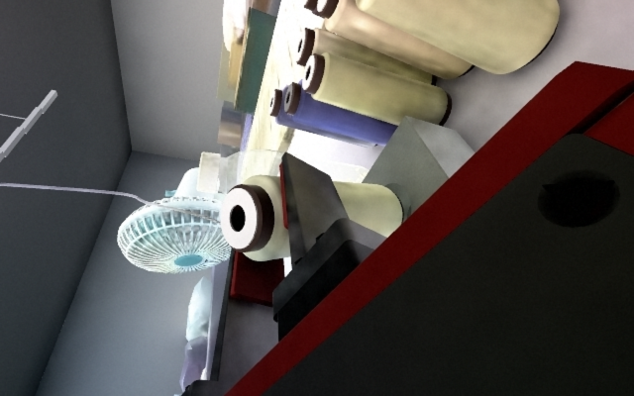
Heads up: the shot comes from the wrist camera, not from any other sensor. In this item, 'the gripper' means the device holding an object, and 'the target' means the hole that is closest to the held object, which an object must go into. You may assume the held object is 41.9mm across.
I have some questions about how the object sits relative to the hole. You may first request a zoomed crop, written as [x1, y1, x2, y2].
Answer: [180, 50, 500, 370]
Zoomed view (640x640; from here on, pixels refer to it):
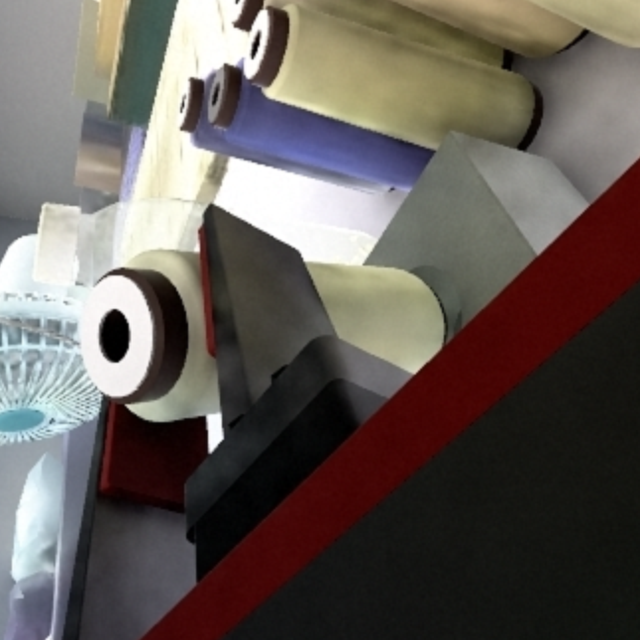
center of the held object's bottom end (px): (395, 327)
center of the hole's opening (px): (417, 328)
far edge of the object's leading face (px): (349, 323)
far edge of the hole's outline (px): (382, 324)
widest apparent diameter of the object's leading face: 108 px
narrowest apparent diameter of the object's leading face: 97 px
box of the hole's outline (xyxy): [381, 265, 462, 393]
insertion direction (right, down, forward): [0.92, 0.13, 0.37]
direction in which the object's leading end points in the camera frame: [0.63, 0.03, 0.77]
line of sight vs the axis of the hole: 54°
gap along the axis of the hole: 0.0099 m
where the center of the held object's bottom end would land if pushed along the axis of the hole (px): (418, 330)
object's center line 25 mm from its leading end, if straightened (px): (335, 319)
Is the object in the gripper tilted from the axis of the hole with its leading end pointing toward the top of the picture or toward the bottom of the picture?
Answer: up
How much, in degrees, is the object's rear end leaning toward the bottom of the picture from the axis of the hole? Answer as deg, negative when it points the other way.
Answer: 4
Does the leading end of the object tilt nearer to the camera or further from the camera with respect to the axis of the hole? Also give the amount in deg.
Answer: 29° further
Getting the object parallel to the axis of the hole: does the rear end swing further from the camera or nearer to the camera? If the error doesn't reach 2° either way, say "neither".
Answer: further
